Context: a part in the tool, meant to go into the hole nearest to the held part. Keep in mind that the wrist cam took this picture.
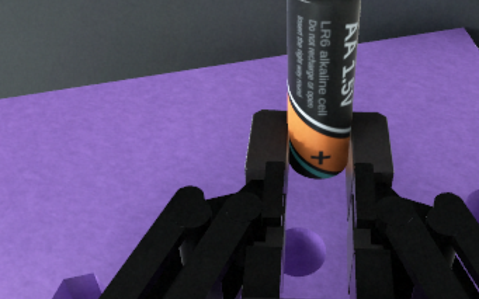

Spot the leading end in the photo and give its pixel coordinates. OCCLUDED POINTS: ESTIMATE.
x=318, y=162
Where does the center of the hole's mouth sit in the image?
x=298, y=251
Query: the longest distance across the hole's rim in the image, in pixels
56 px
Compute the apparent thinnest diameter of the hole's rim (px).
49 px
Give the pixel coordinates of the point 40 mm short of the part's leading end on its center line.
x=323, y=18
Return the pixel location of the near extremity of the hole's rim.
x=296, y=276
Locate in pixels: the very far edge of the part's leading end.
x=318, y=142
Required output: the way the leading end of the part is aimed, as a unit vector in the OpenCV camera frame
[-0.02, 0.77, 0.64]
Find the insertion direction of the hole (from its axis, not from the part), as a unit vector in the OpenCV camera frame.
[-0.02, 0.71, 0.70]
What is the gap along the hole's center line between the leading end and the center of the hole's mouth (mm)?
33.7 mm
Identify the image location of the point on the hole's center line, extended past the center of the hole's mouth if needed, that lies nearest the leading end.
x=300, y=172
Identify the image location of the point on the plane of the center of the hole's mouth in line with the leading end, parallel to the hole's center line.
x=313, y=242
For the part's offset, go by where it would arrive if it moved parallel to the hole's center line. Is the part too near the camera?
No
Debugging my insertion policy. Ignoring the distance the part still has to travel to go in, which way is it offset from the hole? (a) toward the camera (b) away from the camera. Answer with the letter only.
b
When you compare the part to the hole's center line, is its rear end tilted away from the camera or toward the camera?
away
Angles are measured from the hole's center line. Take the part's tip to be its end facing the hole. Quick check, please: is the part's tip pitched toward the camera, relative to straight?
Yes
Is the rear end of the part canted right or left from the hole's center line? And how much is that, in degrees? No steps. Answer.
left, 1°
